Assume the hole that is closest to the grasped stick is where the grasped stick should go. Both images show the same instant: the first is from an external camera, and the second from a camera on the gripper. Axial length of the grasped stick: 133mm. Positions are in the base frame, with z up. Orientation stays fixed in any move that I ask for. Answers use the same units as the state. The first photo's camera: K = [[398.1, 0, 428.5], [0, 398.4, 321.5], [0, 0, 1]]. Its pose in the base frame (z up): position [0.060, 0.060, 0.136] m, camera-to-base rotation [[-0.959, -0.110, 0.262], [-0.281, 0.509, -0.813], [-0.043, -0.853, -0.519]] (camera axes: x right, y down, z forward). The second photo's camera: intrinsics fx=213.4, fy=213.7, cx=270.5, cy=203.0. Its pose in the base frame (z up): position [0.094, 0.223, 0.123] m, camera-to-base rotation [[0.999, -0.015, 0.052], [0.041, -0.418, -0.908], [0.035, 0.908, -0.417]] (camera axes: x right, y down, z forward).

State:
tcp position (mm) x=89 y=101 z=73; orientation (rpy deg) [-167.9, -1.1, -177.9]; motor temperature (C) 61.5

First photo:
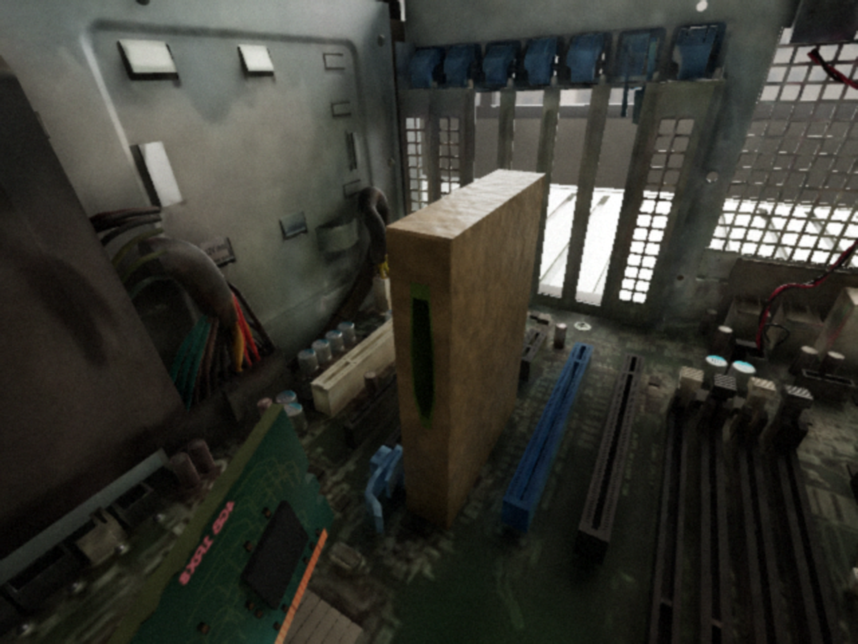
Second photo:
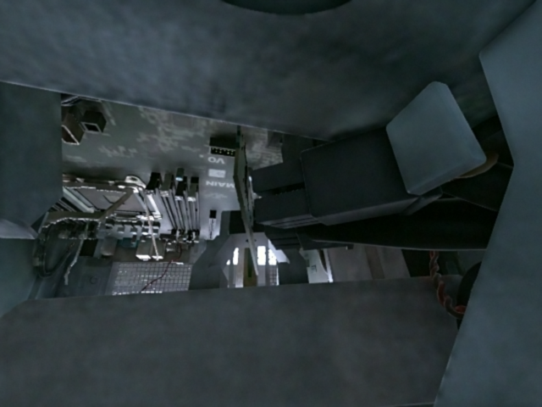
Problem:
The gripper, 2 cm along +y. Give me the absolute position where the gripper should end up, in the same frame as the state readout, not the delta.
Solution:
x=89 y=121 z=73

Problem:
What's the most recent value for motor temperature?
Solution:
61.5 C

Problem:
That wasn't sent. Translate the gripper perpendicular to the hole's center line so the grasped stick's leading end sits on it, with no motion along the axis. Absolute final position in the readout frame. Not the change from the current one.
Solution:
x=89 y=101 z=70
